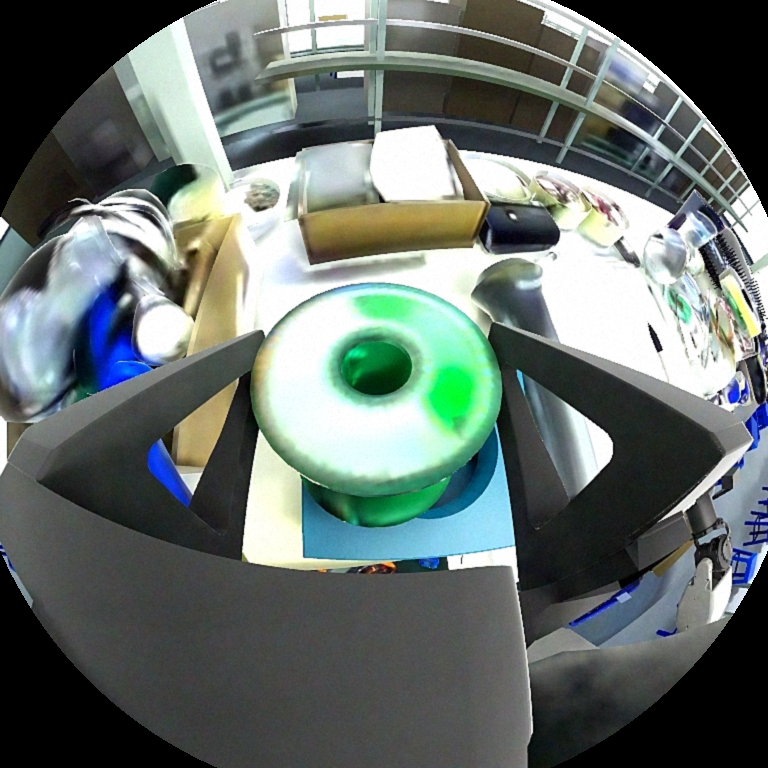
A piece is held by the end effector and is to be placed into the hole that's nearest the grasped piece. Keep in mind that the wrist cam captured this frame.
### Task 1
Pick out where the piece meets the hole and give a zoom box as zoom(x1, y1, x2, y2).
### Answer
zoom(90, 210, 530, 650)
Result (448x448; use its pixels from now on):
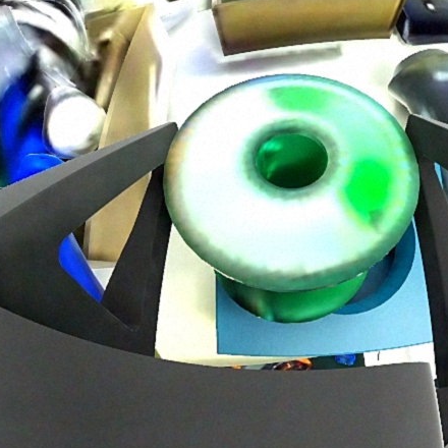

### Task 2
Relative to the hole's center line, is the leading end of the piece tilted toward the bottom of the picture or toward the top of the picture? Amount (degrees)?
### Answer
Down, 16 degrees

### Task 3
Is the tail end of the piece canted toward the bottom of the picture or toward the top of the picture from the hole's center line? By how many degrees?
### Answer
Up, 16 degrees

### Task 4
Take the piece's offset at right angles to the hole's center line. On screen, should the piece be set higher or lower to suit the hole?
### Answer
higher

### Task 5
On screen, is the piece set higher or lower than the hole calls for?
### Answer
lower

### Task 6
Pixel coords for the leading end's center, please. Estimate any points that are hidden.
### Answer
[290, 242]

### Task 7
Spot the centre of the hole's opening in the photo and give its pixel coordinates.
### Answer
[348, 242]

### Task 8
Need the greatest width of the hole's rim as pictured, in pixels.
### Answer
143 px

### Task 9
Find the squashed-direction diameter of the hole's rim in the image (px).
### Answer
140 px

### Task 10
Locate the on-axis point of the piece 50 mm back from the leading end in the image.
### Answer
[291, 193]

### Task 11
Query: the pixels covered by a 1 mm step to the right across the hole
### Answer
1.8

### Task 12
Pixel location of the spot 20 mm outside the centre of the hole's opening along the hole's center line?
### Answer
[356, 239]

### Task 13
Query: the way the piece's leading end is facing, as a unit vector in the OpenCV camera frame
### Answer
[-0.03, 0.54, 0.84]

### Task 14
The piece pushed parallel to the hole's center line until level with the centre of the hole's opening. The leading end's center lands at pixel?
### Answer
[290, 244]

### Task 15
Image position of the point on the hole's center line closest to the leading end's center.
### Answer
[353, 240]

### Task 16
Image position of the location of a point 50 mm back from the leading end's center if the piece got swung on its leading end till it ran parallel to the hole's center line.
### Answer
[292, 233]

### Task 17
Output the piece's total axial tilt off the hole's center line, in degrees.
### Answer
16 degrees
